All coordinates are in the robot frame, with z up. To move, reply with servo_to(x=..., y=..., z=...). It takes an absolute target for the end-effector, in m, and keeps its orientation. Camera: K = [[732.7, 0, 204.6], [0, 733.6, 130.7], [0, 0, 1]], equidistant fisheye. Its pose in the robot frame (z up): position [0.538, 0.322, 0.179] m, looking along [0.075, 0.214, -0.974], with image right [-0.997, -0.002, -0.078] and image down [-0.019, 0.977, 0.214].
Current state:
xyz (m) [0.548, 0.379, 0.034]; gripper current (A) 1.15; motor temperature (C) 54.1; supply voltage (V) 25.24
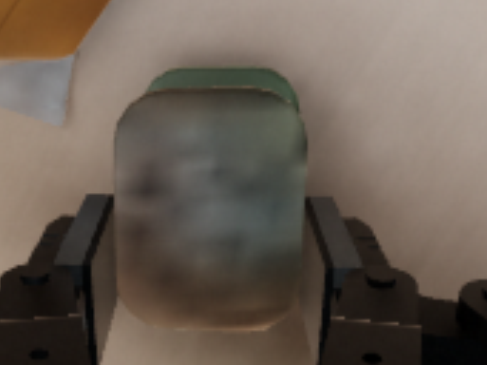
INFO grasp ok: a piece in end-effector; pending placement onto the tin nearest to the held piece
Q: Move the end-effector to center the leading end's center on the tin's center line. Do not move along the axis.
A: servo_to(x=0.548, y=0.379, z=0.034)
